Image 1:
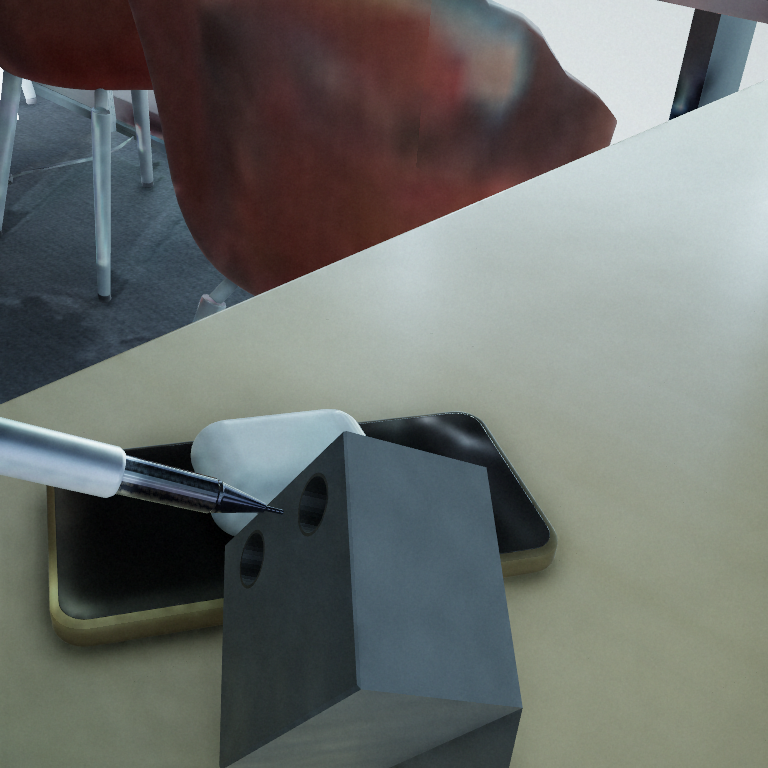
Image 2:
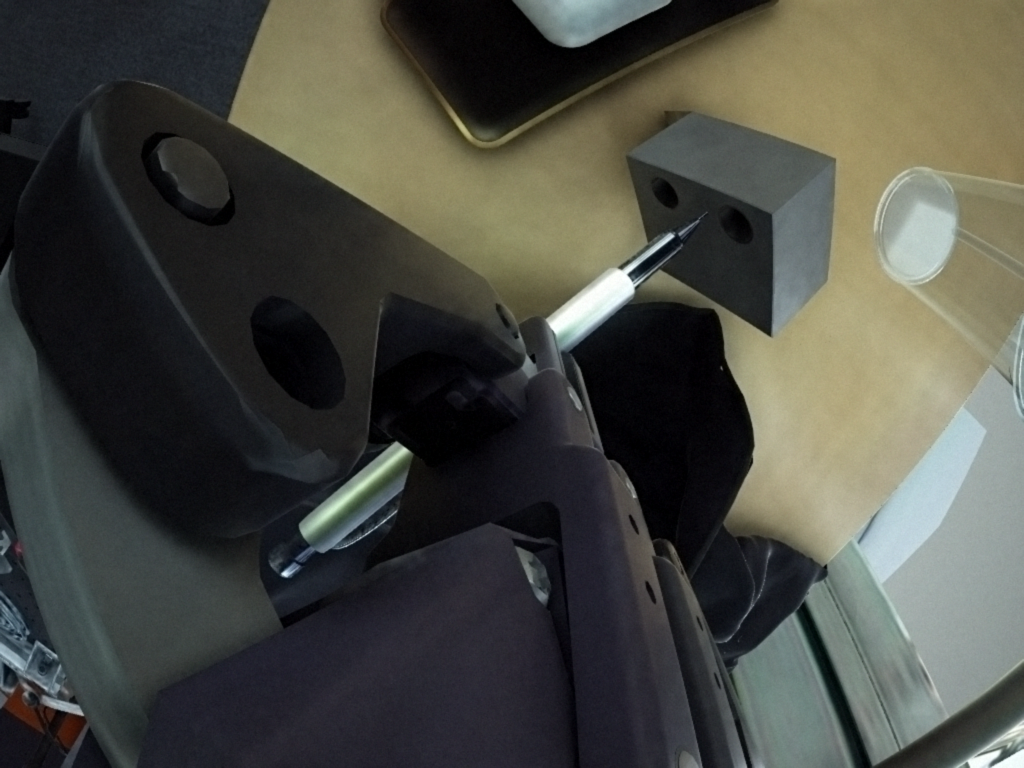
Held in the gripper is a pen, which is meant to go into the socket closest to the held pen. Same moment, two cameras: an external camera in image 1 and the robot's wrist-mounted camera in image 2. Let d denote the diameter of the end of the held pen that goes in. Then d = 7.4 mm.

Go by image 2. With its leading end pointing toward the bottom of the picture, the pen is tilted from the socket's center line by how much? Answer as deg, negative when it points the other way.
-1

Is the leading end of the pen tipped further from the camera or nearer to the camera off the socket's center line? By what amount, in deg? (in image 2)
1° further

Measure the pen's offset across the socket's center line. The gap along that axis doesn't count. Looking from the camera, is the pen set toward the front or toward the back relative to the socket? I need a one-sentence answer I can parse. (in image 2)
It is set toward the back.
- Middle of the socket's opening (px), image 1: (312, 504)
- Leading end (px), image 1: (282, 512)
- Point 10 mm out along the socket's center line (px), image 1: (266, 494)
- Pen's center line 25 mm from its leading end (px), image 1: (165, 484)
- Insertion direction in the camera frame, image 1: [0.85, 0.25, 0.47]
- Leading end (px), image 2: (706, 213)
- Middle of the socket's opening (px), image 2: (735, 224)
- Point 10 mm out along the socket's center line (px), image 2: (713, 243)
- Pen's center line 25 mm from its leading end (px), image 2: (648, 261)
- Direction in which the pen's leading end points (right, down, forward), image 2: [0.76, -0.63, 0.13]
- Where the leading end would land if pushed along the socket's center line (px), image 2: (711, 209)
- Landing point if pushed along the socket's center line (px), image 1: (292, 514)

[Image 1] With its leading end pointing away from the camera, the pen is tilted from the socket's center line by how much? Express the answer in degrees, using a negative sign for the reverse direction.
+1

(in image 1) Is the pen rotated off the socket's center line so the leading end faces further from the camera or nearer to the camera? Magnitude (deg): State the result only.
1° further
